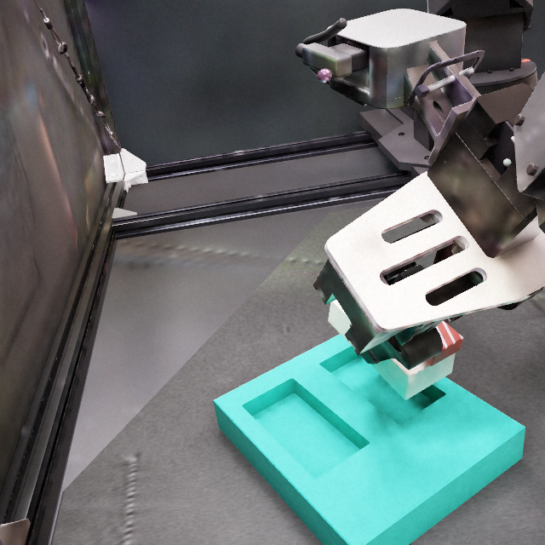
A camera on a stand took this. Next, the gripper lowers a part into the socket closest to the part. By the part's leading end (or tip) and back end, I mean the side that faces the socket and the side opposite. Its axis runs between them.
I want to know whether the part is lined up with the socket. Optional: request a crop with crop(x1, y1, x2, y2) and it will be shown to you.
crop(230, 240, 510, 520)
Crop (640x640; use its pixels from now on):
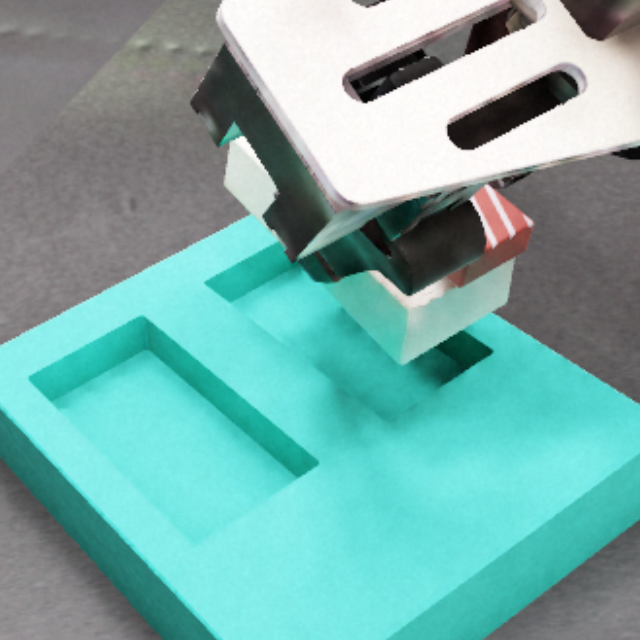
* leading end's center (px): (358,245)
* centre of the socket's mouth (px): (341,315)
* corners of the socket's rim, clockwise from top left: (202,282), (304,226), (496,351), (386,422)
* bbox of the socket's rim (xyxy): [202, 226, 496, 422]
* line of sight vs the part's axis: 44 degrees
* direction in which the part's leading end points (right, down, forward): [0.00, 0.76, 0.65]
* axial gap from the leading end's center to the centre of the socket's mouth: 23 mm
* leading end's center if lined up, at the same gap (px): (338,246)
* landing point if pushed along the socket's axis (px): (361,314)
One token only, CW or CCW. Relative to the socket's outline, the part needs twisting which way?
CCW
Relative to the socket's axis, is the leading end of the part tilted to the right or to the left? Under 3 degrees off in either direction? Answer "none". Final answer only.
left
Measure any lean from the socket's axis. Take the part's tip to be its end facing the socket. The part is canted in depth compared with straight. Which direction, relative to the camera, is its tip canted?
Away from the camera
